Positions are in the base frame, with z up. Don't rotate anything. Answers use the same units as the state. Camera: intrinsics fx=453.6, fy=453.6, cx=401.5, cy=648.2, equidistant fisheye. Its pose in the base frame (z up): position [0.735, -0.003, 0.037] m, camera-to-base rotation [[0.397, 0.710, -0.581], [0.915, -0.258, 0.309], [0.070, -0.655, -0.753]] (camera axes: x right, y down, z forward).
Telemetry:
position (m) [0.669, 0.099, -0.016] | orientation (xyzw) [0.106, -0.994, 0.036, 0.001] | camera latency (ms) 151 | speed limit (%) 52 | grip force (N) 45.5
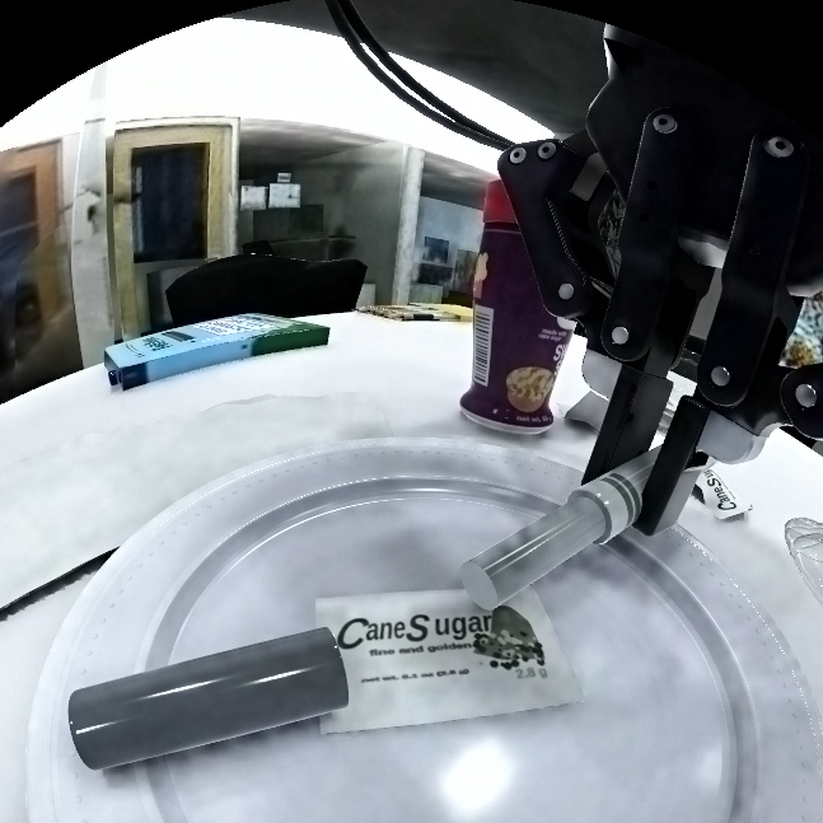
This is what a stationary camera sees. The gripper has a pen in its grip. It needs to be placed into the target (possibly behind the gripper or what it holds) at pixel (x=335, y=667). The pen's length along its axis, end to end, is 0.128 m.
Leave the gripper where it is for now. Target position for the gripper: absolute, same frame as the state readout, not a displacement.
[0.669, 0.099, -0.016]
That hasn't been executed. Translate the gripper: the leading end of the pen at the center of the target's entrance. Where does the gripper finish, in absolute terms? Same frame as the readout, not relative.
[0.675, 0.068, -0.021]
